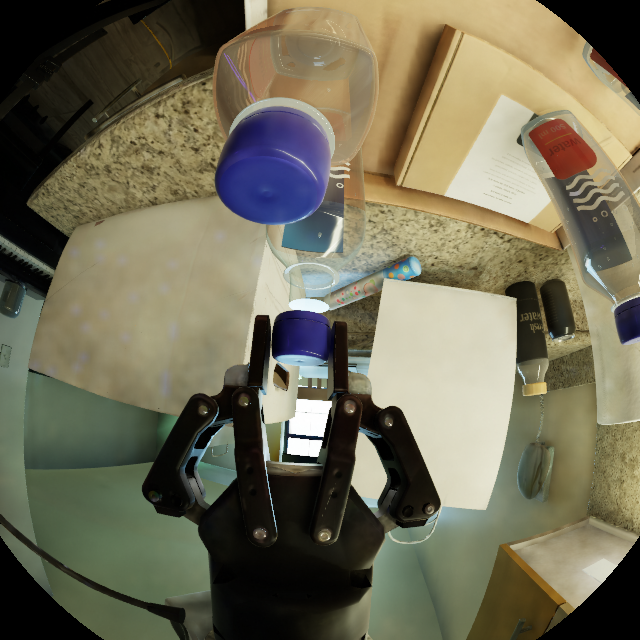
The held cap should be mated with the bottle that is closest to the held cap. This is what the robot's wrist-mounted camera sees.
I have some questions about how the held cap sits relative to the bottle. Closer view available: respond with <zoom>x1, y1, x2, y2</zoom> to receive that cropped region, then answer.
<zoom>240, 270, 360, 390</zoom>
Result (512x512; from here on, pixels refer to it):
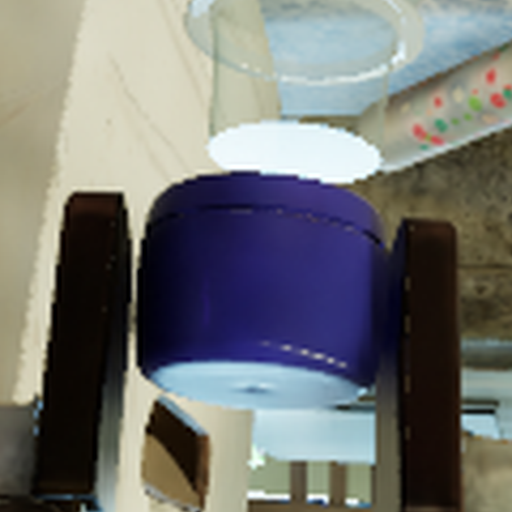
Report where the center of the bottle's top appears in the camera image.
(294, 156)
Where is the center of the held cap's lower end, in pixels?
(267, 217)
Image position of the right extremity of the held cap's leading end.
(386, 226)
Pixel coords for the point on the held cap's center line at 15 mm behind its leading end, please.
(258, 331)
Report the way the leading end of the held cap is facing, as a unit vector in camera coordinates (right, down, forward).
[0.05, -0.93, 0.37]
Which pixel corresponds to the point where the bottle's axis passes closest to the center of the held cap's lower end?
(288, 226)
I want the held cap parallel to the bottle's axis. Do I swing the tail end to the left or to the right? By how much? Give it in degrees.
0°
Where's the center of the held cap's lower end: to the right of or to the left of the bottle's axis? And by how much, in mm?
2.8 mm left
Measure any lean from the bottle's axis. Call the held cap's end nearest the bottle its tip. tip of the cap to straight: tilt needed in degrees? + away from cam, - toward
-4°
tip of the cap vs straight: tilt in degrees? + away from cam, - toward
+4°
